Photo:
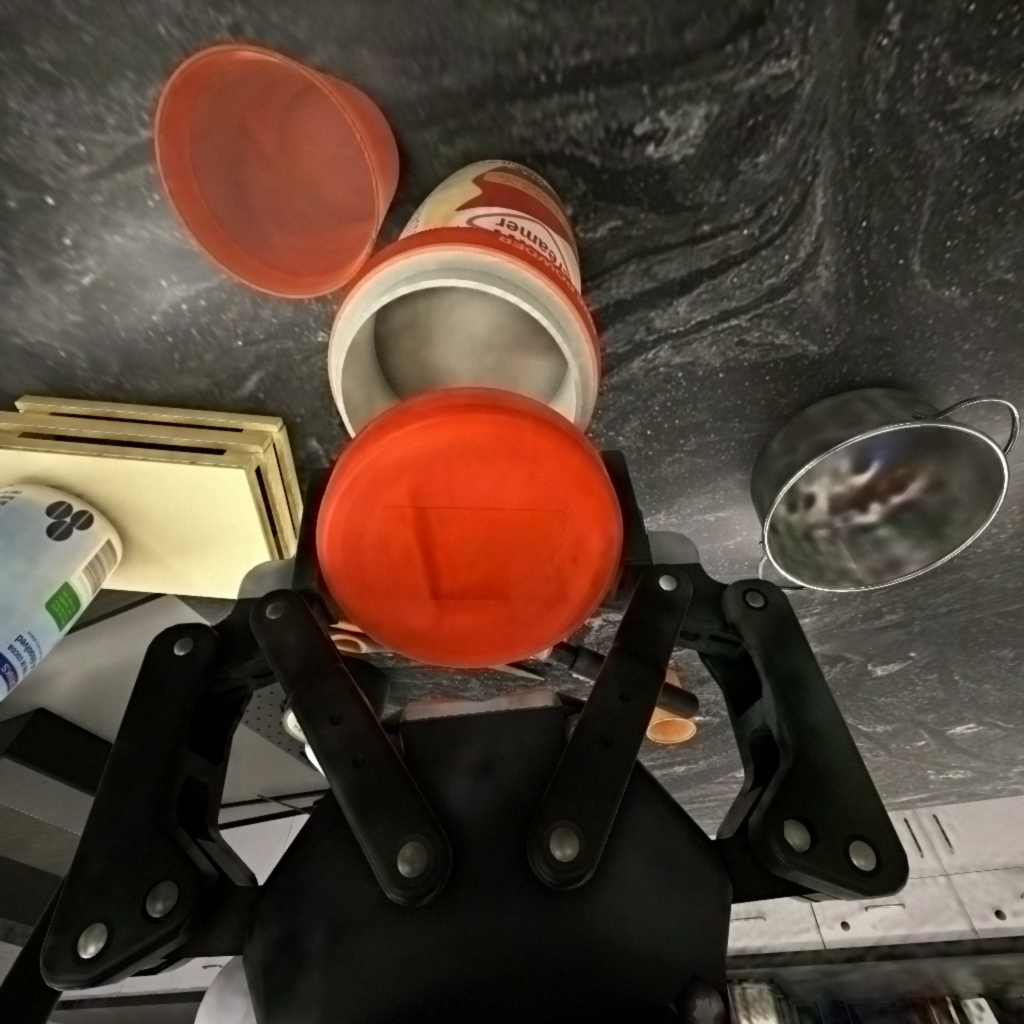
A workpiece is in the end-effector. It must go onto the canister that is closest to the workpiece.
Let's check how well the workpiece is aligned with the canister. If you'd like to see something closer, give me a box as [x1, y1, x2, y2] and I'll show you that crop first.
[180, 190, 740, 750]
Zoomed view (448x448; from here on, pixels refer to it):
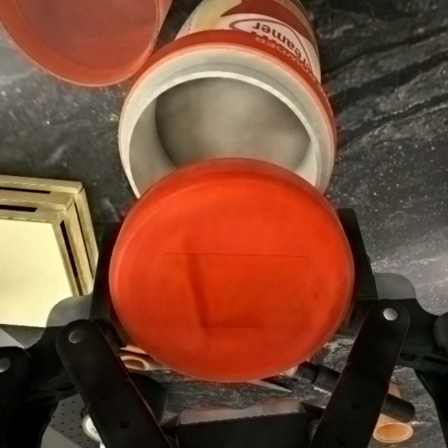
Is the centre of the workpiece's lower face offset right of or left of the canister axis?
right
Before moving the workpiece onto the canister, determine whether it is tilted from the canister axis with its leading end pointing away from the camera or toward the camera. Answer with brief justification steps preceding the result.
If it were straight, the workpiece would be seen about 42° from end-on
It's seen about 31° from end-on
Its tail end leans 42 - 31 = 11° toward the camera, so its leading end points away from the camera
Final answer: away
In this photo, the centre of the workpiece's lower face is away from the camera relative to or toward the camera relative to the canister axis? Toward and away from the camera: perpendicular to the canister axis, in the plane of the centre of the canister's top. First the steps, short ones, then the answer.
Leading end at (234, 270), canister at (223, 173)
Gap along the axis ≈ 21.7 mm
Pushed straight on, it lands at (240, 230)
Its miss has a component of 53.0 px away from the camera
Scale that way ≈ 2.44 px/mm
Offset = 53.0 / 2.44 = 21.7 mm
Final answer: away
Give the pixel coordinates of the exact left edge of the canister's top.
(123, 153)
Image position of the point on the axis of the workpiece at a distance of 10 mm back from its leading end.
(234, 287)
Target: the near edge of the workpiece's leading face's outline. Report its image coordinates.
(254, 158)
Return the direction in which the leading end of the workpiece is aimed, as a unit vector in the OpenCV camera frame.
[-0.08, -0.49, 0.87]
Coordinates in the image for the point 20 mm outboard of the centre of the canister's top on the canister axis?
(215, 207)
